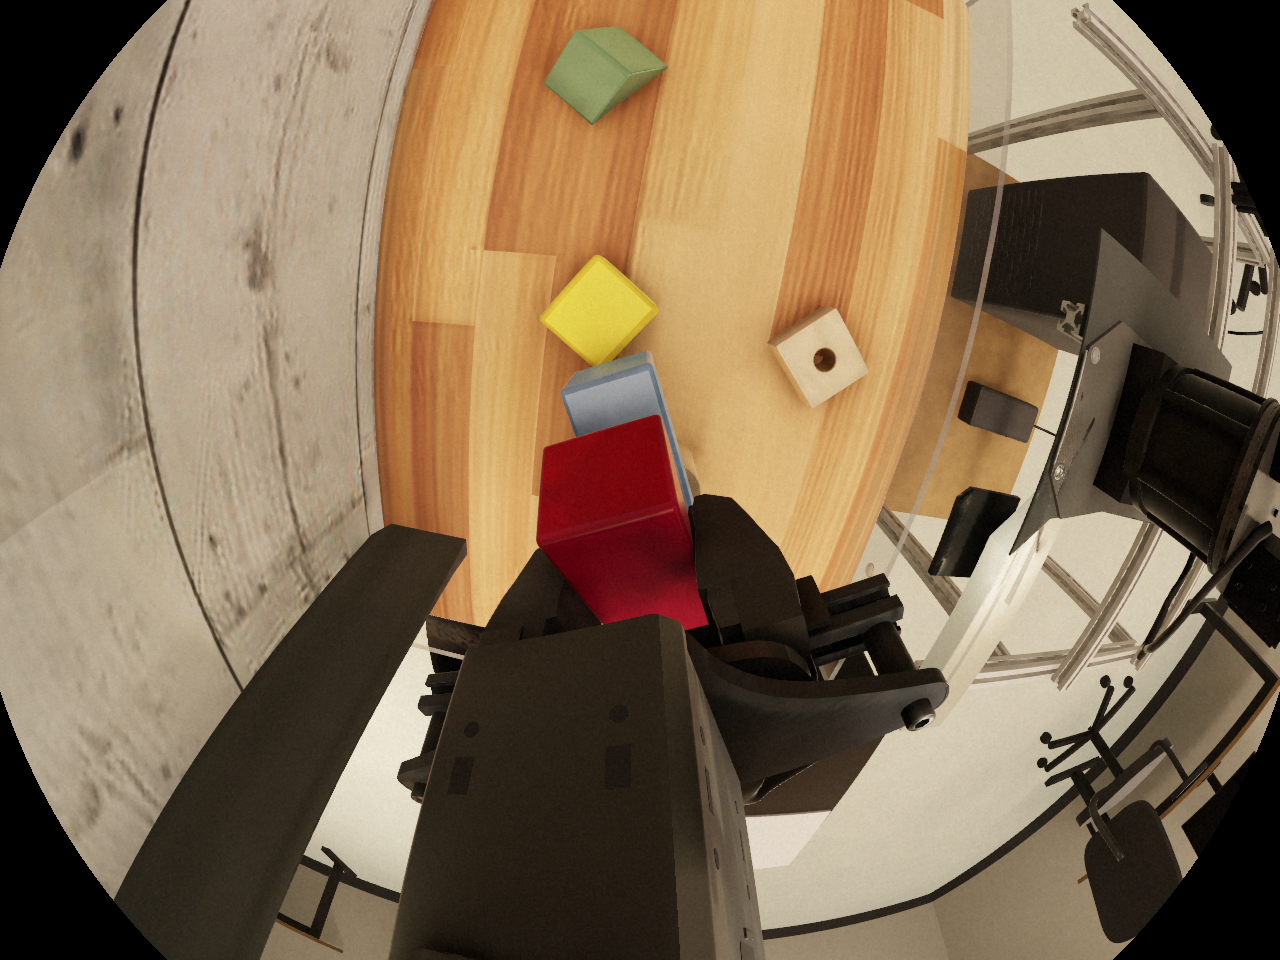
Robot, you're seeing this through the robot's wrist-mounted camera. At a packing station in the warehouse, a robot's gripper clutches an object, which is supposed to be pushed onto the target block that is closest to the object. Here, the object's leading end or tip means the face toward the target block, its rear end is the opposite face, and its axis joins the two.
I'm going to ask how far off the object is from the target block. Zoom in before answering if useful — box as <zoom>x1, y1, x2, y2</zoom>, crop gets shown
<zoom>420, 260, 780, 620</zoom>
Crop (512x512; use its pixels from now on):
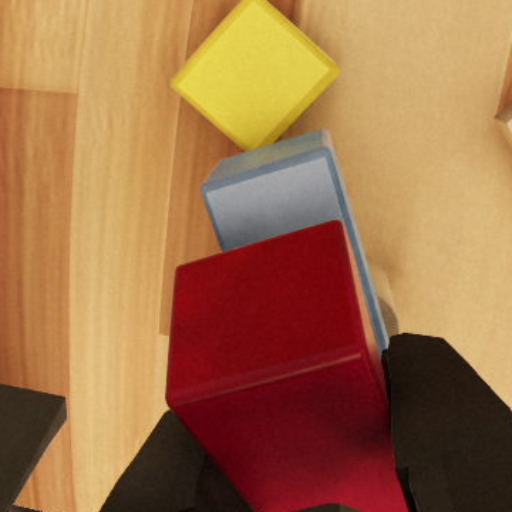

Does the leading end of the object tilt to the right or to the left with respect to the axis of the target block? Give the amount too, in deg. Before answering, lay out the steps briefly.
Leading end at (306, 350)
20 mm back along its center line: (316, 436)
If it were straight, that would be at (304, 405)
The difference has a component of 14.1 px to the right
At about 5.83 px/mm, that's 14.1 / 5.83 = 2.4 mm
Its rear end leans asin(2.4 / 20) = 7° that way, so its leading end points to the left
So: 7° left

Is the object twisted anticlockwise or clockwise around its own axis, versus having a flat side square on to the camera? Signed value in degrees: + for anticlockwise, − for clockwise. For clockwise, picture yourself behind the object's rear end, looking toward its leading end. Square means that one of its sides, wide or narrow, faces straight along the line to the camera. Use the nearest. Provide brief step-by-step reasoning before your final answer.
Across its leading end, its midline runs from (236, 368) to (378, 331)
Square to the camera, that would run from (232, 358) to (380, 341)
So it's rolled about 12° anticlockwise
So: 12

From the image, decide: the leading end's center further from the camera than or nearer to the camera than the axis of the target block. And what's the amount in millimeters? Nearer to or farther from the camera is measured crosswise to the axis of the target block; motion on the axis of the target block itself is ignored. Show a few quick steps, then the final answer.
Leading end at (306, 350), target block at (306, 301)
Gap along the axis ≈ 12.4 mm
Pushed straight on, it lands at (307, 323)
Its miss has a component of 21.5 px further from the camera
Scale that way ≈ 4.35 px/mm
Offset = 21.5 / 4.35 = 4.9 mm
So: 4.9 mm further

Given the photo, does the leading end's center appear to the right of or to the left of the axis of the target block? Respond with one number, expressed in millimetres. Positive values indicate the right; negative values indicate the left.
0.5

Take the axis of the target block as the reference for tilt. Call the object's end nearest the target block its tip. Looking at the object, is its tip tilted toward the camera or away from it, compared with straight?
toward

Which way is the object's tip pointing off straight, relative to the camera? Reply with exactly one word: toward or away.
toward
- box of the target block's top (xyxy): [195, 146, 403, 431]
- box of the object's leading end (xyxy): [172, 213, 405, 443]
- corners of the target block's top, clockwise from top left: (195, 186), (329, 146), (403, 402), (286, 431)
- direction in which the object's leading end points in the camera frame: [-0.10, -0.72, 0.69]
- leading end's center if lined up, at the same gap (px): (304, 327)
